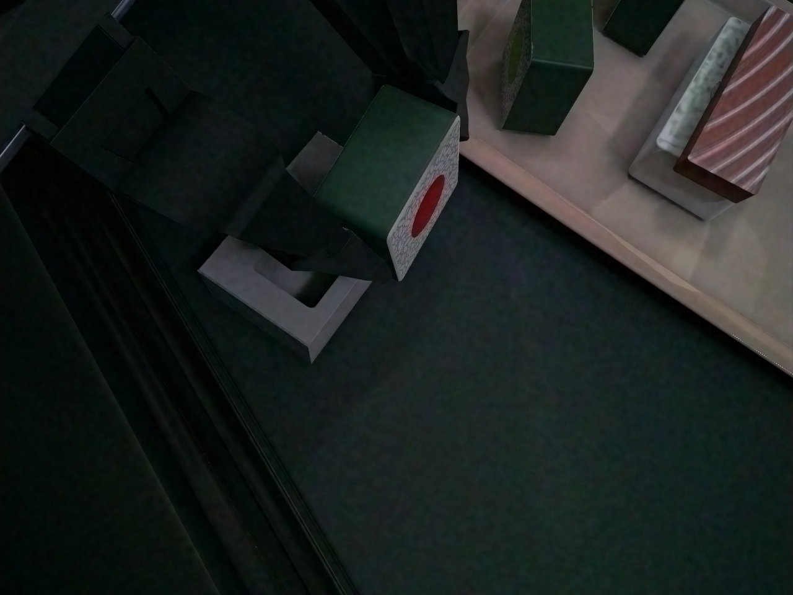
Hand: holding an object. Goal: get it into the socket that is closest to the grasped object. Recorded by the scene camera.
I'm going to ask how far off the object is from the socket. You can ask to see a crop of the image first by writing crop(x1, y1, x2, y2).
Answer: crop(150, 0, 630, 480)
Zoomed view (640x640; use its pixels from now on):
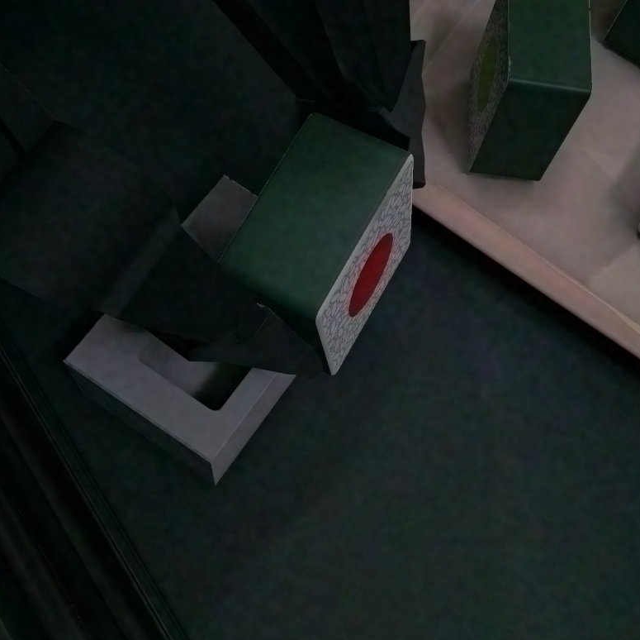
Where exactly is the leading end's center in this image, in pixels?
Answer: [335, 291]
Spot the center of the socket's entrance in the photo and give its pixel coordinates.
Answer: [226, 321]
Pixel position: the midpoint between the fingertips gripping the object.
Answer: [349, 280]
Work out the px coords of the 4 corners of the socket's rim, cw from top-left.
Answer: [235, 236], [313, 287], [217, 413], [135, 358]
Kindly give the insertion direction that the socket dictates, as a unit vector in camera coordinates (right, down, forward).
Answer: [-0.10, 0.31, 0.95]
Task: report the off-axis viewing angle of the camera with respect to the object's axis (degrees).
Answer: 23 deg
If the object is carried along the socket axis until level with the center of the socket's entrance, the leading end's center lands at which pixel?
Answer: [332, 301]
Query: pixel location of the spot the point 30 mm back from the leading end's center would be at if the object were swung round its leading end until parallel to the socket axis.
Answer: [351, 223]
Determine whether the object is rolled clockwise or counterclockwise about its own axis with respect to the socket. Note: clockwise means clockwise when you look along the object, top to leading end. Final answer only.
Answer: Counterclockwise
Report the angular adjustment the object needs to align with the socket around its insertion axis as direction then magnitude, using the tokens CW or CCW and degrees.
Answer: CW 4
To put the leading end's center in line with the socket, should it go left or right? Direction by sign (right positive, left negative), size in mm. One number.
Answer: -24.1
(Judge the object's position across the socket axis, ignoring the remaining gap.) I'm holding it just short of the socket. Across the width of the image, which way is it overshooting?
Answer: To the right.
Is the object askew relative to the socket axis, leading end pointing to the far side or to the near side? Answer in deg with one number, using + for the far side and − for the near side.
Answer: 4
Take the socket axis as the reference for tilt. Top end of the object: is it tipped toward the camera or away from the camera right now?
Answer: toward
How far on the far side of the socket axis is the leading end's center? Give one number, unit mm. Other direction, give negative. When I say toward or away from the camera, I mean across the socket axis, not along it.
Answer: 7.7
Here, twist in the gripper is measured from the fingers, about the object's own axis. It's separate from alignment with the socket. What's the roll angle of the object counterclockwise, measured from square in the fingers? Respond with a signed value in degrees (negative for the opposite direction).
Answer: 3
